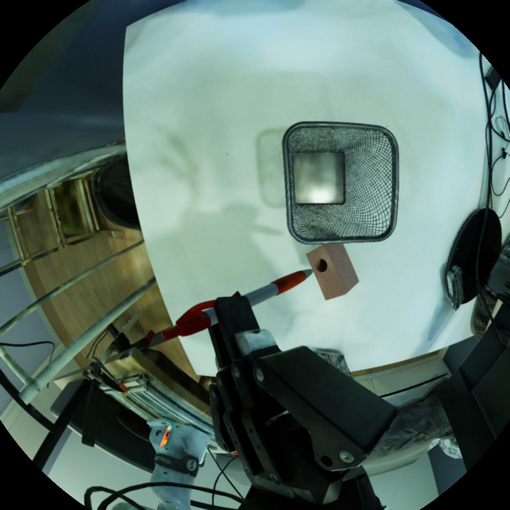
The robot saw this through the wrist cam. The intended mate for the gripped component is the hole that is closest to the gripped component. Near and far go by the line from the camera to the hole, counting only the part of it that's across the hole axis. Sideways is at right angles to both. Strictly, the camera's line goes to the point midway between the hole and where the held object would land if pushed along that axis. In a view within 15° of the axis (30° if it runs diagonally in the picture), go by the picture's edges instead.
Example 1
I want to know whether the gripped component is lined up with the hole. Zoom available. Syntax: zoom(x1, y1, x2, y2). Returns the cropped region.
zoom(270, 220, 370, 320)
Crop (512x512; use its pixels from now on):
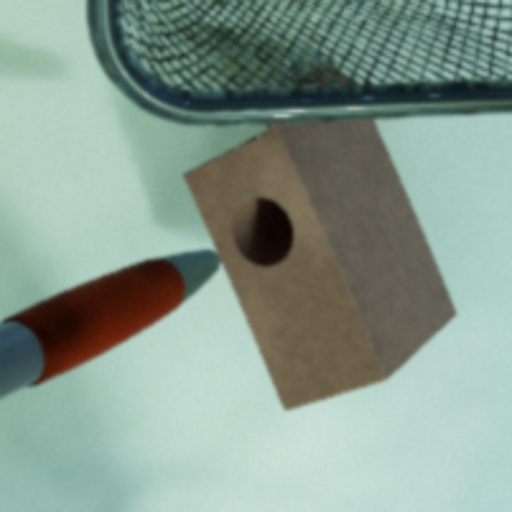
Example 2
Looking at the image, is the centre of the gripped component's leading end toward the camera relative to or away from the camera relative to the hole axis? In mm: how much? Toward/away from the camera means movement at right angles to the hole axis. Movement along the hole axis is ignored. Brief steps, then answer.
Leading end at [211, 260], hole at [262, 231]
Gap along the axis ≈ 28.3 mm
Pushed straight in, it lands at [281, 225]
Its miss has a component of 19.8 px toward the camera
Scale that way ≈ 4.04 px/mm
Offset = 19.8 / 4.04 = 4.9 mm
Answer: Toward, 4.9 mm
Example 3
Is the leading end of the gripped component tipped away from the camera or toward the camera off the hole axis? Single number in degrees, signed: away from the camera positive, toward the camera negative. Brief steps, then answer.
Leading end at [211, 260]
50 mm back along its center line: [41, 342]
If it were straight, that would be at [41, 342]
The difference has a component of 0.4 px toward the camera
At about 4.64 px/mm, that's 0.4 / 4.64 = 0.1 mm
Its tail end leans asin(0.1 / 50) = 0° that way
Answer: 0
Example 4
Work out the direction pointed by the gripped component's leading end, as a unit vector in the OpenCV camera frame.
[0.72, -0.19, 0.67]
